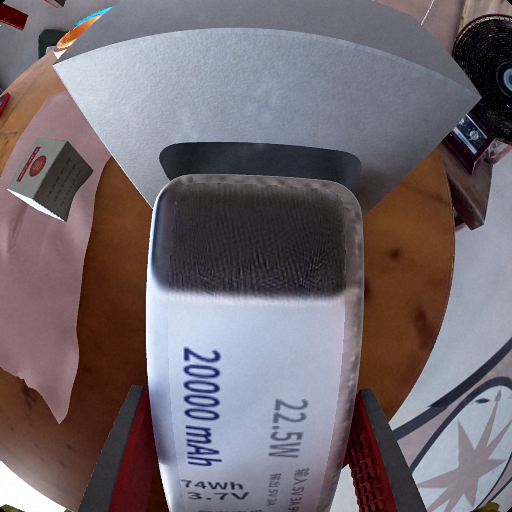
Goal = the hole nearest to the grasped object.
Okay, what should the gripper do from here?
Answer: Swing the grasped object's rear end 8° nearer to the camera, pivoting on its leading end. Shift the grasped object 2.6 mm nearer to the camera. Then guide it straight in.
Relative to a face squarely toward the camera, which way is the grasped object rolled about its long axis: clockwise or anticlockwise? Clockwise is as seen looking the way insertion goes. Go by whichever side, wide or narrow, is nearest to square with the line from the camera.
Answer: Clockwise
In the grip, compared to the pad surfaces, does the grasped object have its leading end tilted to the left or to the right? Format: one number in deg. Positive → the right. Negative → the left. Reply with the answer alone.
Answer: 0
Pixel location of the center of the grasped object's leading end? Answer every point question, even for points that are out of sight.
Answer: (259, 185)
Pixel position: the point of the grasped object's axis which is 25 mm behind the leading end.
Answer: (257, 254)
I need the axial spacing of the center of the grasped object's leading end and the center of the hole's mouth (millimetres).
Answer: 4.6 mm
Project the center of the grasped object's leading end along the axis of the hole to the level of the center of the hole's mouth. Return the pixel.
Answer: (259, 174)
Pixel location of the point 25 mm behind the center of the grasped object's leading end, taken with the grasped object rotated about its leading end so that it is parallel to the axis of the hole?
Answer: (257, 252)
